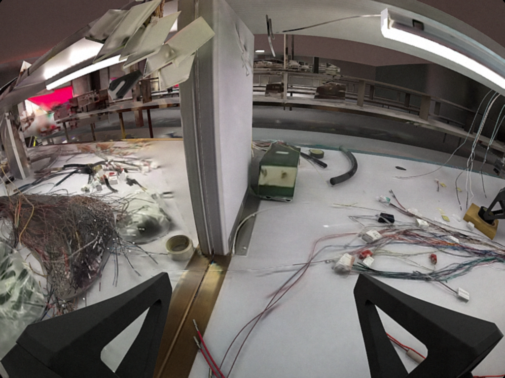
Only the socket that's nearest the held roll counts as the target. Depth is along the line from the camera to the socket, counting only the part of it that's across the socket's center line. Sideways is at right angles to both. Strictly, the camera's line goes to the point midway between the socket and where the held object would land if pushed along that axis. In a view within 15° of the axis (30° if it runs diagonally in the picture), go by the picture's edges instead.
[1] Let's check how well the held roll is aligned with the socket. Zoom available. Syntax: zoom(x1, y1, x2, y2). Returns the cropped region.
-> zoom(405, 160, 505, 260)
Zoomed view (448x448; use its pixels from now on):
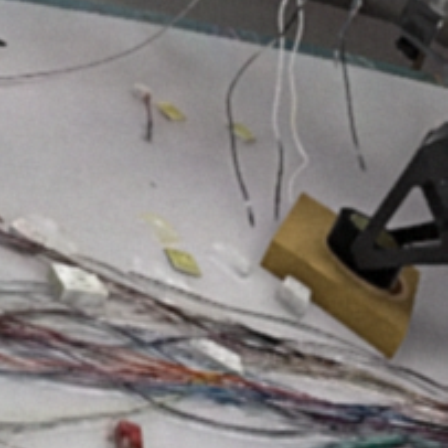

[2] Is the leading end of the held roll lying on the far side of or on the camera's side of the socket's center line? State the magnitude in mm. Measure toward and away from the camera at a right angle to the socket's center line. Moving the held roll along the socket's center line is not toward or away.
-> Hard to tell from this view: somewhere between 19.0 mm to the camera's side and 1.0 mm to the camera's side. A closer look or another angle would help.

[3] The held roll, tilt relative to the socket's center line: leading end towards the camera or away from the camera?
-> Towards

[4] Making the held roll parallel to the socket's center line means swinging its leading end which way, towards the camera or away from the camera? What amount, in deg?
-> 4.5° away
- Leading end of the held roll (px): [359, 262]
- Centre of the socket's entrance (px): [367, 265]
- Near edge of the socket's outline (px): [360, 280]
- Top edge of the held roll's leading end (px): [326, 237]
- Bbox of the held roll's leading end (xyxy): [325, 236, 393, 290]
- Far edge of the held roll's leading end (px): [364, 252]
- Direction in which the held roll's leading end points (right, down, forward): [-0.08, 0.87, 0.48]
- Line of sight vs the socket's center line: 71.2°
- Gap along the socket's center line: 2.3 mm
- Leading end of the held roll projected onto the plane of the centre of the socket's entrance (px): [357, 266]
